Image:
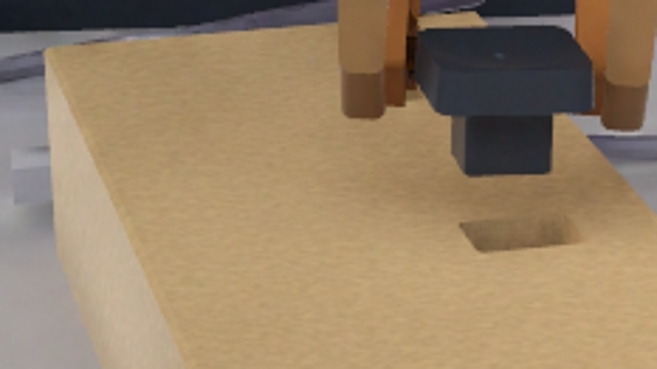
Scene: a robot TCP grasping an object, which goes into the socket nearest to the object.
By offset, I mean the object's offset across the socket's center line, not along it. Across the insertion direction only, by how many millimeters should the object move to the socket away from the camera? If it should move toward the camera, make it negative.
+1.7 mm

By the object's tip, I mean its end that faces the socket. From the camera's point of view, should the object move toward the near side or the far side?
Toward the far side.

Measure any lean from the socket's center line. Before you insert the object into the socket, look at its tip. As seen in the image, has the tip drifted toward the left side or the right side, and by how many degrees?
The left side, 4 degrees

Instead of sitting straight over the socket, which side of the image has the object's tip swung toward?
Left

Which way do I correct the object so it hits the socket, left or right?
right
